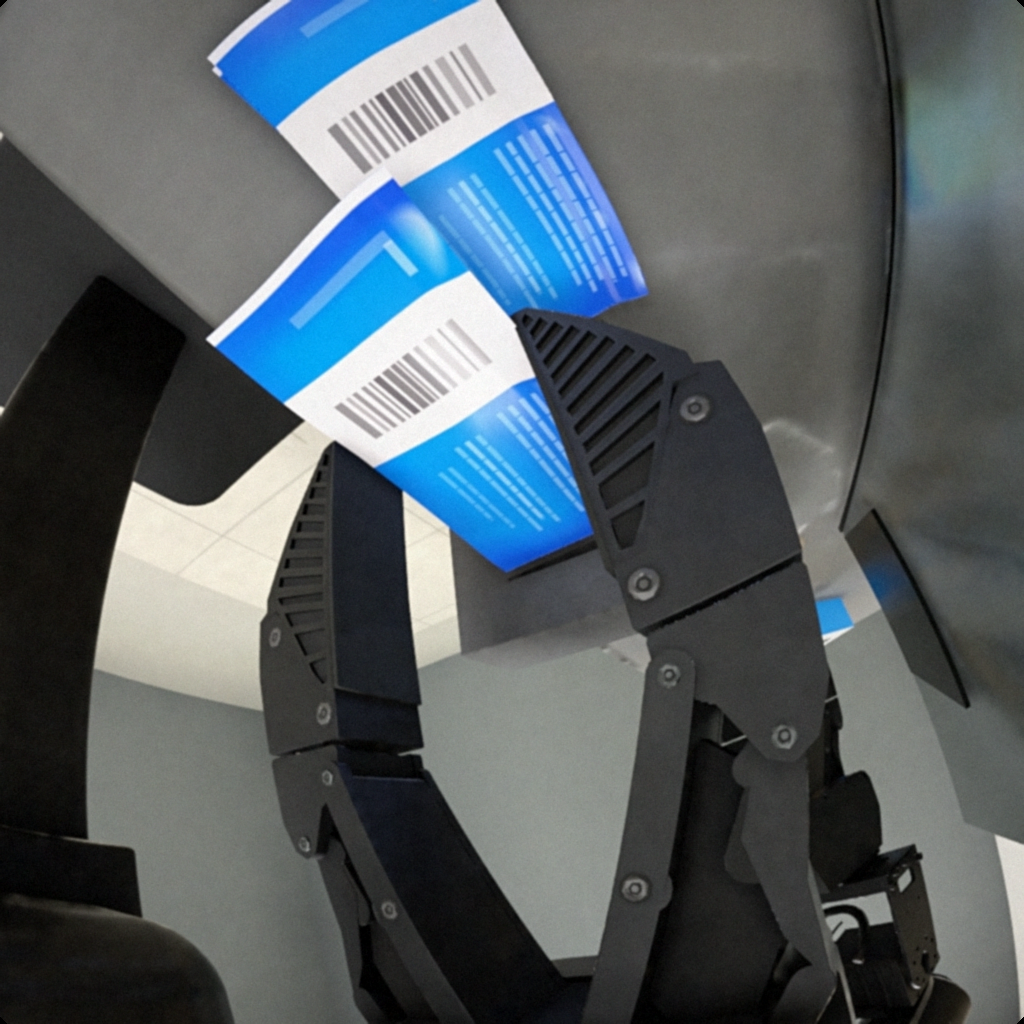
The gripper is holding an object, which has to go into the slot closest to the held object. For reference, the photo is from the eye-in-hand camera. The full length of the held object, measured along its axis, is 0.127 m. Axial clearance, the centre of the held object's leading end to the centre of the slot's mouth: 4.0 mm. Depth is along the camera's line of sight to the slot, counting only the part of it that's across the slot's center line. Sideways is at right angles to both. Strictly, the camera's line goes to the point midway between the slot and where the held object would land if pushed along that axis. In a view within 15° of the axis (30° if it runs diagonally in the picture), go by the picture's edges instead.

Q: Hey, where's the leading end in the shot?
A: [575, 542]
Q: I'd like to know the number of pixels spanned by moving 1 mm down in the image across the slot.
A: 2.8
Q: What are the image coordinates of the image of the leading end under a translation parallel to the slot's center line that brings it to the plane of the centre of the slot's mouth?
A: [579, 546]
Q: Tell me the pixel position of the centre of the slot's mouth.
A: [577, 550]
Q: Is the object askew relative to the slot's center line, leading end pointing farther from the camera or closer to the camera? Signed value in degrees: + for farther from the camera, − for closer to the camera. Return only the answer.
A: -7
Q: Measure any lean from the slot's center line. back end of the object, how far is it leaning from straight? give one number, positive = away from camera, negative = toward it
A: +7°
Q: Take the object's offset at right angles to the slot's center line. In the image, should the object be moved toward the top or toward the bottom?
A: Bottom
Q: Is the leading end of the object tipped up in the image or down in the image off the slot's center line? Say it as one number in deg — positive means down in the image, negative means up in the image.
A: +1
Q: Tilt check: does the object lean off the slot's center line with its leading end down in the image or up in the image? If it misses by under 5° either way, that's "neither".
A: neither
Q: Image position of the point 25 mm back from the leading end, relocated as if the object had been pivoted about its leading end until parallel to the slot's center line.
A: [543, 513]
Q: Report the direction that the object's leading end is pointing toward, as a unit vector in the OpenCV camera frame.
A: [0.54, 0.48, 0.69]
